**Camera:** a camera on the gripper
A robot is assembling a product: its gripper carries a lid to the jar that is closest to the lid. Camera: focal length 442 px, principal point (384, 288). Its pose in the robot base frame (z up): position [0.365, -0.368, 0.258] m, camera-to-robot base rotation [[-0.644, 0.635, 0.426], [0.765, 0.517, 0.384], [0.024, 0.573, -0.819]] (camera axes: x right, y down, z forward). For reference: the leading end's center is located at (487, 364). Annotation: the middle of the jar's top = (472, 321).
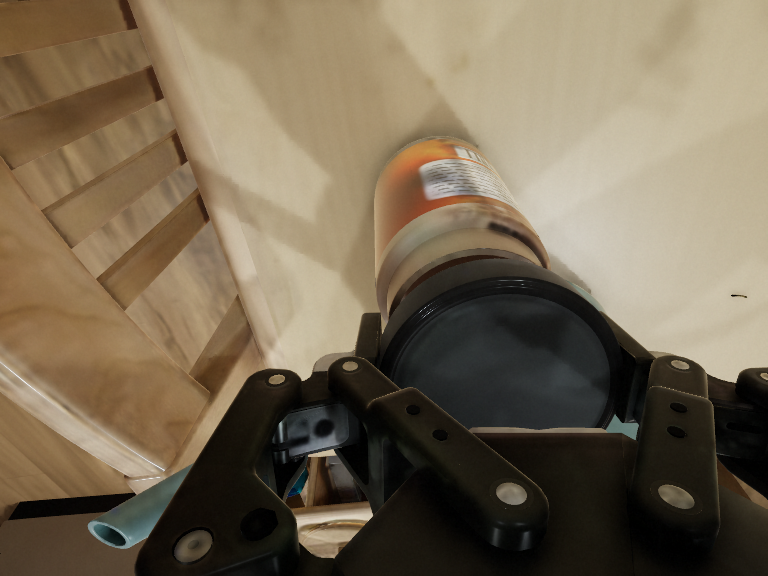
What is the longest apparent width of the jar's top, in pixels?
173 px
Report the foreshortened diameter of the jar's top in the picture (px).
129 px
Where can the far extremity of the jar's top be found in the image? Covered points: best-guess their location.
(488, 377)
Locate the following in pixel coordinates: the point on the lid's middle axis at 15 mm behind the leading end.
(497, 389)
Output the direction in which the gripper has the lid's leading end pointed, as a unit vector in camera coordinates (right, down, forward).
[0.01, -0.35, 0.94]
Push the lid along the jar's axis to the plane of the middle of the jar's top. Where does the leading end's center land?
(472, 312)
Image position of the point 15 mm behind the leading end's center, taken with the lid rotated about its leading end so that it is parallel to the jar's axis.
(498, 399)
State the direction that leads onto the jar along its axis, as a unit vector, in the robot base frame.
[0.00, 0.00, -1.00]
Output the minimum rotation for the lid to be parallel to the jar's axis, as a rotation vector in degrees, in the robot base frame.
[-11, 10, 0]
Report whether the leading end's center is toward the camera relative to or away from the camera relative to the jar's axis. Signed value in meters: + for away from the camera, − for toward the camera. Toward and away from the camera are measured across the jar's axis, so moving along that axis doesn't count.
-0.0043
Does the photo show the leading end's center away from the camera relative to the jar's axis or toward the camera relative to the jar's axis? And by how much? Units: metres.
toward, 0.0043 m
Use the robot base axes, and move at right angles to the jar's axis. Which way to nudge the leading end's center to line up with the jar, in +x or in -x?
+x
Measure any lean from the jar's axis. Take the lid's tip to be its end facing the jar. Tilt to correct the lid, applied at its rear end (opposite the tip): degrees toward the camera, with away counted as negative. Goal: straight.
-15°
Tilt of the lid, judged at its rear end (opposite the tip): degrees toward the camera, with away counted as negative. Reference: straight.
15°
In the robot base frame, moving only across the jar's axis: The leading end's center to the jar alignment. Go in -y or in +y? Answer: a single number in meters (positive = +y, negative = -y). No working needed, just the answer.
0.0031
